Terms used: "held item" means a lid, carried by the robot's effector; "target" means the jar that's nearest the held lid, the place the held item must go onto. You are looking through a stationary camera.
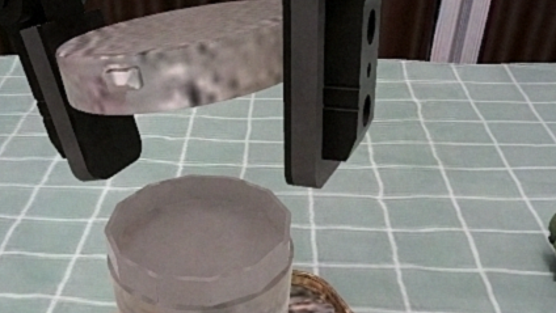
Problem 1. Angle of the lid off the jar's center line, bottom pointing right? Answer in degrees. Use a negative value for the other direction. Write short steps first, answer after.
Bottom at (191, 75)
10 mm back along its center line: (182, 28)
If it were straight, that would be at (188, 29)
The difference has a component of 6.0 px left
At about 4.7 px/mm, that's 6.0 / 4.7 = 1.3 mm
Its top leans asin(1.3 / 10) = 7° that way, so its bottom points right
Answer: 7

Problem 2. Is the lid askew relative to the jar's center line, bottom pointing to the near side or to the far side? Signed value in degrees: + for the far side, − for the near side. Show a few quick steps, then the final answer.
If it were straight, the lid would be seen about 69° from end-on
It's seen about 78° from end-on
Its top leans 78 - 69 = 9° to the far side, so its bottom points to the near side
Answer: -9
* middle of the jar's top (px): (199, 221)
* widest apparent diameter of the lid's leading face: 248 px
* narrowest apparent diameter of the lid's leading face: 55 px
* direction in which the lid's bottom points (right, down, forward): [0.16, 0.86, 0.48]
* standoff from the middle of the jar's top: 39.0 mm
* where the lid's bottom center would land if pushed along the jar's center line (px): (199, 220)
